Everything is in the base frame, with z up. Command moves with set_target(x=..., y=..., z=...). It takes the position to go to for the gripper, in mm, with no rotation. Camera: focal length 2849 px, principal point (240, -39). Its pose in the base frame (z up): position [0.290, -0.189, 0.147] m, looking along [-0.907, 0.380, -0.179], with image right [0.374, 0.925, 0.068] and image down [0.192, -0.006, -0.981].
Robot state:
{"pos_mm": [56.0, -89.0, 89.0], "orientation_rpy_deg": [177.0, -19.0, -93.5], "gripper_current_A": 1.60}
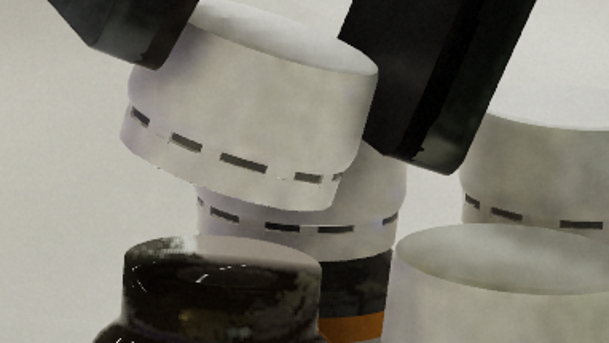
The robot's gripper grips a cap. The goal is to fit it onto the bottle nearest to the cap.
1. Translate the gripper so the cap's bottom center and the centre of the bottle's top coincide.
set_target(x=58.3, y=-89.5, z=80.7)

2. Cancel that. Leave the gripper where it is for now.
set_target(x=56.0, y=-89.0, z=89.0)
